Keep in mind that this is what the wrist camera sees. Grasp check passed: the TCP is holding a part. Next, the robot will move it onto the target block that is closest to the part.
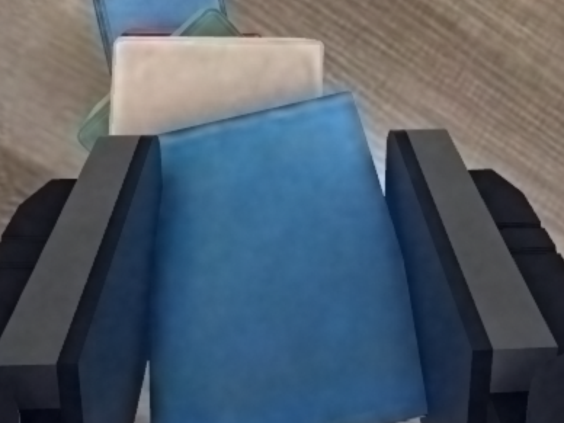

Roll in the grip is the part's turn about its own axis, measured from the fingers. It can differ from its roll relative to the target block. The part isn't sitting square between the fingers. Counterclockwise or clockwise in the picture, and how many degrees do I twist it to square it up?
Clockwise, 12°

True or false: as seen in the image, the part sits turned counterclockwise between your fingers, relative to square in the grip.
True

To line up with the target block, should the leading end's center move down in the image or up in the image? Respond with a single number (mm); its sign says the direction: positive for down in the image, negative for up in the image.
-9.3

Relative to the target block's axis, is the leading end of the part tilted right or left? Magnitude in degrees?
right, 9°

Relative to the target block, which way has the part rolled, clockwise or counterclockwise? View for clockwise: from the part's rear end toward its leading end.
counterclockwise

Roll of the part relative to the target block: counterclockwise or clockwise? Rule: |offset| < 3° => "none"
counterclockwise
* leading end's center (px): (271, 213)
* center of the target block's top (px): (218, 141)
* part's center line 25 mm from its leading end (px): (271, 286)

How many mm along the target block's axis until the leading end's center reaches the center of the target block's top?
Hard to tell when looking along the axis: roughly 0 to 7 mm. A look from the side would settle it.
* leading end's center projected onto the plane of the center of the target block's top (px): (266, 205)
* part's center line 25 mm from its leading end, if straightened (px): (309, 282)
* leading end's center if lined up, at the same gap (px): (221, 147)
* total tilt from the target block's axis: 9°
